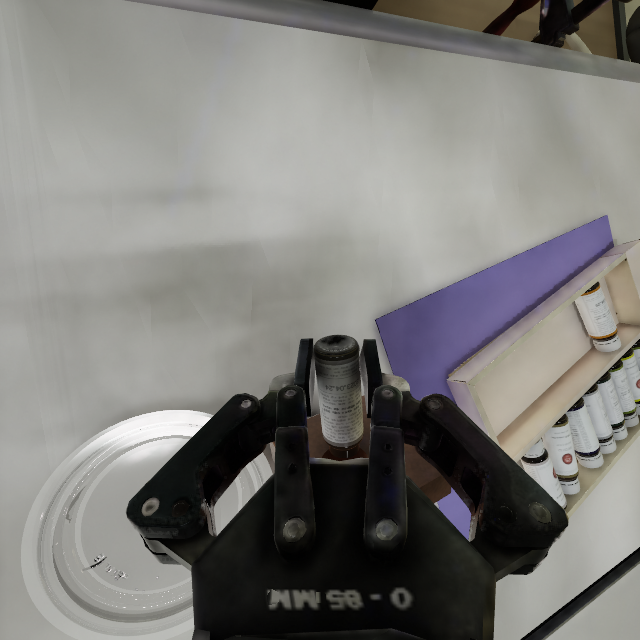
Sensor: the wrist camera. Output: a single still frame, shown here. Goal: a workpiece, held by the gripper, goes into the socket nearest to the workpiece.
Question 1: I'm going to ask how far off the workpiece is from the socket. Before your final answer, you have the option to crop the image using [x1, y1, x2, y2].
[240, 340, 480, 580]
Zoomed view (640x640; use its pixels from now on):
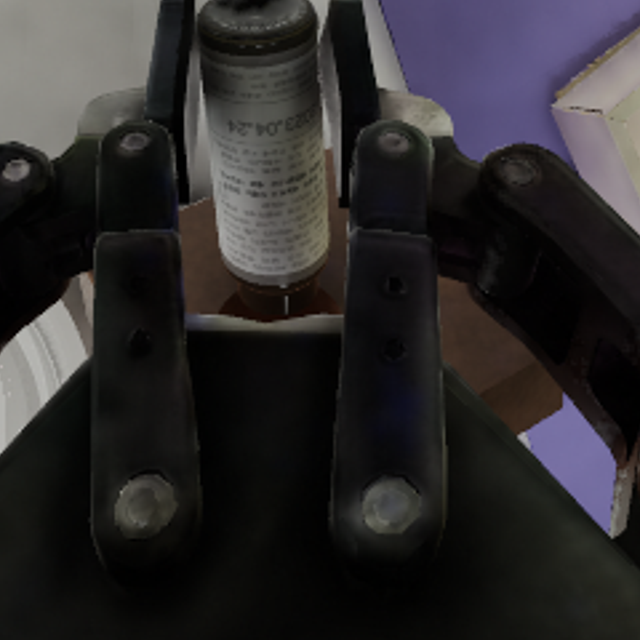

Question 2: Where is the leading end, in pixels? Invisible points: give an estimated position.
(278, 285)

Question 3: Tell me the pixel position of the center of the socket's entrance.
(278, 324)

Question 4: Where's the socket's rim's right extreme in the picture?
(343, 318)

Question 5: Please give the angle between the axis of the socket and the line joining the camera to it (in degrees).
45 degrees

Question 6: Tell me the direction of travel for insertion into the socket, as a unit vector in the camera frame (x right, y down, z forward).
[0.10, 0.92, 0.38]

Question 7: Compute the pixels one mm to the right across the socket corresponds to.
4.5

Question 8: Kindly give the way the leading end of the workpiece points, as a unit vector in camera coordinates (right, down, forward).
[0.09, 0.92, 0.38]

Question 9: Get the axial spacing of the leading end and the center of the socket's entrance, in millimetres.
3.8 mm

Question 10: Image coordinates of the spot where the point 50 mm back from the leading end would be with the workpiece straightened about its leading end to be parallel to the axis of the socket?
(260, 96)

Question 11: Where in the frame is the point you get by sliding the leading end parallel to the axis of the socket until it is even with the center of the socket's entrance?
(279, 298)

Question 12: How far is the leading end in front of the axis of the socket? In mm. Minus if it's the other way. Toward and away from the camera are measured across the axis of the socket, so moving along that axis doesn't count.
-7.6

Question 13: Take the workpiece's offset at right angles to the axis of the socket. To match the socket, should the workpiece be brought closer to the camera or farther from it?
Closer

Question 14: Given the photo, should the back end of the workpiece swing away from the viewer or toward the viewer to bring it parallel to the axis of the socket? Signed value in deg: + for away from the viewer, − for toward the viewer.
0

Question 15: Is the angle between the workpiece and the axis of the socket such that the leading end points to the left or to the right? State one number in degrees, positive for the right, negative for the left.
0
